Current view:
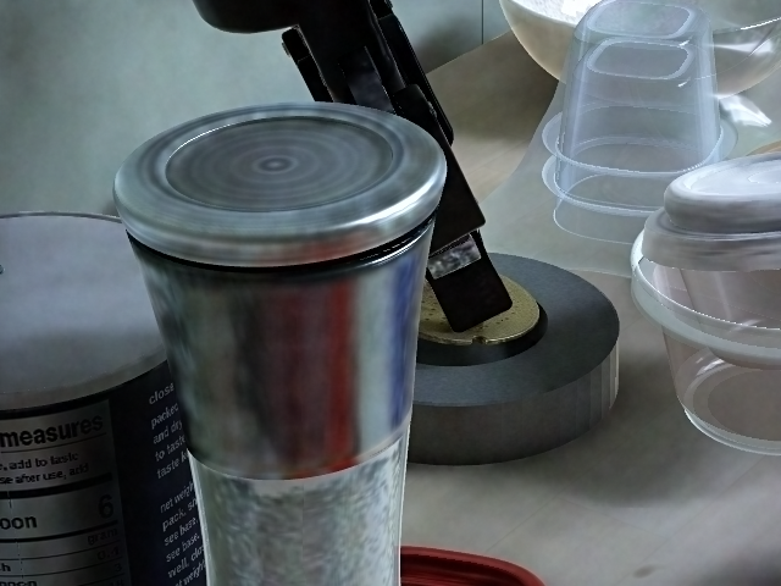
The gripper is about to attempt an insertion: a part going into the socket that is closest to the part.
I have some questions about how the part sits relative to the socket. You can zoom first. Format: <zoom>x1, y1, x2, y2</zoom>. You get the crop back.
<zoom>250, 140, 610, 500</zoom>
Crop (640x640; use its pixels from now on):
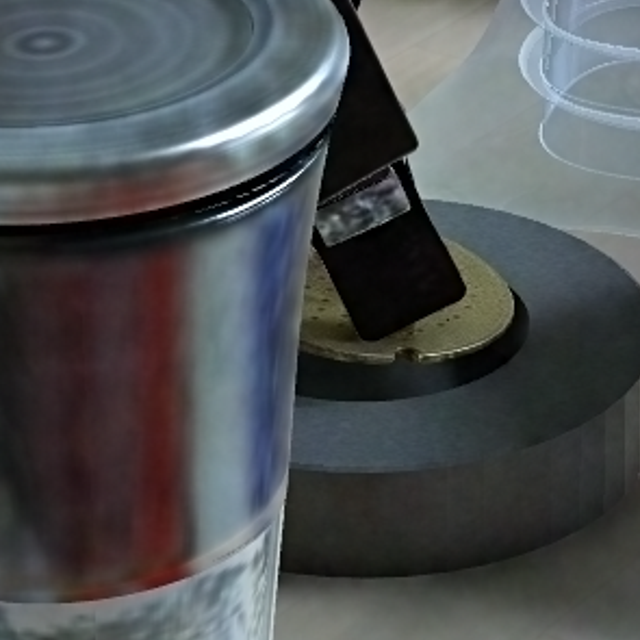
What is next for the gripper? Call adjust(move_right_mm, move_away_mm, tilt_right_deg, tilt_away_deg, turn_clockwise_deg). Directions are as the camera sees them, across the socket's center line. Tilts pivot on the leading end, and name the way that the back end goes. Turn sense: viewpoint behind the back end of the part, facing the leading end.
adjust(2.2, -1.4, -10, -1, 0)
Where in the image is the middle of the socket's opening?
(370, 323)
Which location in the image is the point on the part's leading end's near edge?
(359, 367)
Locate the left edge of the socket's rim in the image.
(210, 326)
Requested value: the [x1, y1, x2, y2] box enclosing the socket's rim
[213, 249, 529, 401]
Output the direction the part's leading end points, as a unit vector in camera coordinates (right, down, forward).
[-0.14, 0.89, 0.44]
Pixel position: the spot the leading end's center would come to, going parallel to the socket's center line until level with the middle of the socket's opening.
(358, 320)
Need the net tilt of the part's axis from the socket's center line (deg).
10
